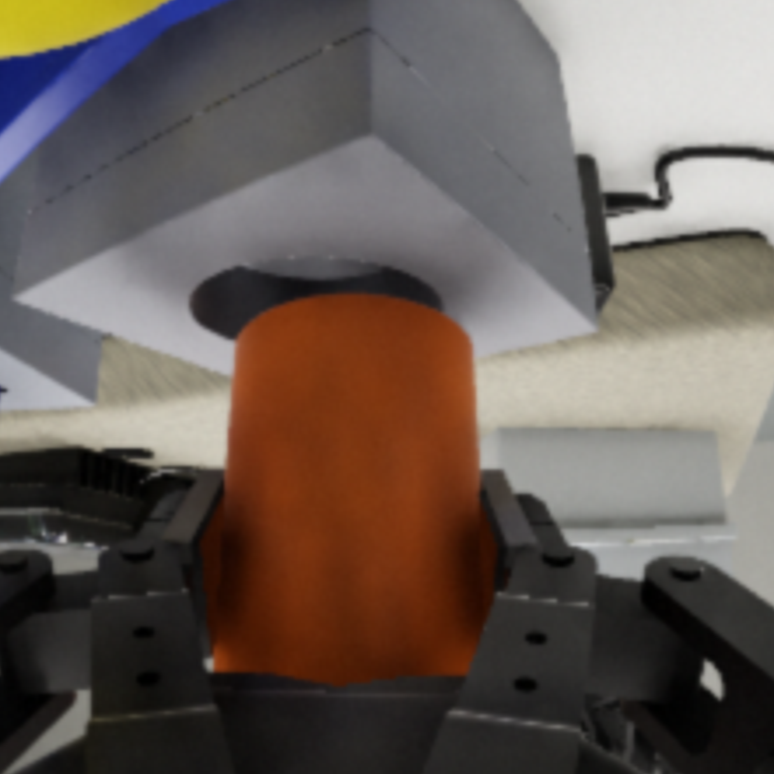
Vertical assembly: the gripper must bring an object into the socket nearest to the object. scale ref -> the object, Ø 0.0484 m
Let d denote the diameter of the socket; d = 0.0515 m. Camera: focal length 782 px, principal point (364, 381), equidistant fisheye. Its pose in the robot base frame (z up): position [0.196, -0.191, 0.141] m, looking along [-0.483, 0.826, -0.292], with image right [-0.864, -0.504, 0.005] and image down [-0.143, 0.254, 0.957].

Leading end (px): (354, 354)
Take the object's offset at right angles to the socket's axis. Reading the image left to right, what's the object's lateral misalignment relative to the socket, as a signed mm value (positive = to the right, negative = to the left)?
+8.0 mm
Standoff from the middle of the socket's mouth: 9.1 mm
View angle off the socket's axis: 68 degrees
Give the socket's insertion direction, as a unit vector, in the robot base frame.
[0.00, 0.00, -1.00]
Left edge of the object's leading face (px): (235, 351)
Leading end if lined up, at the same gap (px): (315, 354)
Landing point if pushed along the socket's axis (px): (354, 312)
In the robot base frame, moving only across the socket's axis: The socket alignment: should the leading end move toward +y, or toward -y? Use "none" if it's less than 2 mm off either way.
+y
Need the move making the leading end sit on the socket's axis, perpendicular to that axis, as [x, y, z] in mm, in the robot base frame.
[6.8, 4.2, 0.0]
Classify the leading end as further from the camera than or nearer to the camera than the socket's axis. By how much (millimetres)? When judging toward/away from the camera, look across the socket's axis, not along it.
Nearer, 0.5 mm
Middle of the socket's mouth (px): (315, 313)
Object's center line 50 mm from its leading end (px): (351, 601)
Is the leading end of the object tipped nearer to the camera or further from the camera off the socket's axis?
Further
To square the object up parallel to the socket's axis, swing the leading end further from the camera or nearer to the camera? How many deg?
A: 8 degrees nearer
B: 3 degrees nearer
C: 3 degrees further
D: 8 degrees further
A
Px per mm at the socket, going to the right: 4.8
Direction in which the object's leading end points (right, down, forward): [0.01, -0.91, 0.42]
